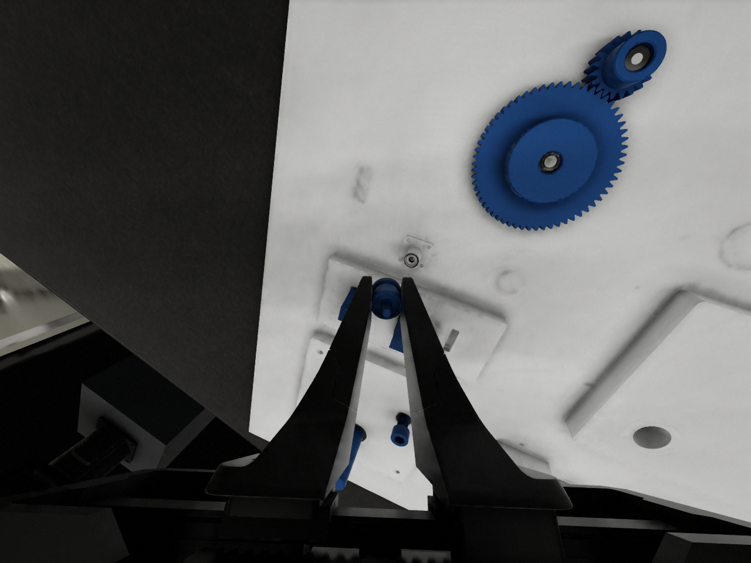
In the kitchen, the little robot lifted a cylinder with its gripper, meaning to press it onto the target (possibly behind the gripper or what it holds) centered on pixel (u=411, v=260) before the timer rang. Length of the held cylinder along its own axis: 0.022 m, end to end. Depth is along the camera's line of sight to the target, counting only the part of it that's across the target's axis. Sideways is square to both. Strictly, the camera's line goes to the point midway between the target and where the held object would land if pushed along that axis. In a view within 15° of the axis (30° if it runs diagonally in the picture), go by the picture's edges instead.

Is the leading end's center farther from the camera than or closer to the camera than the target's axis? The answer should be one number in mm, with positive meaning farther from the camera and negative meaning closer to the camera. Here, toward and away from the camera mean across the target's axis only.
7.6
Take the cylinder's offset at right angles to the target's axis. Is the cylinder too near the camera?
No
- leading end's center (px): [386, 291]
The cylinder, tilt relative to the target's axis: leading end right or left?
left
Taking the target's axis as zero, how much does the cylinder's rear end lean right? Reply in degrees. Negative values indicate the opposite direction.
12
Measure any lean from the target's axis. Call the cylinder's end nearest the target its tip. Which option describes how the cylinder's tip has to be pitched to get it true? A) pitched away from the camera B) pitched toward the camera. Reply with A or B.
B
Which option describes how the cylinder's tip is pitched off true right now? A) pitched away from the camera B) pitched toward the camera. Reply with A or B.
A
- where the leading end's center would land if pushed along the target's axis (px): [399, 268]
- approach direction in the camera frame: [0.27, -0.37, 0.89]
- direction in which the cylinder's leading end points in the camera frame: [0.03, -0.35, 0.94]
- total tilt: 14°
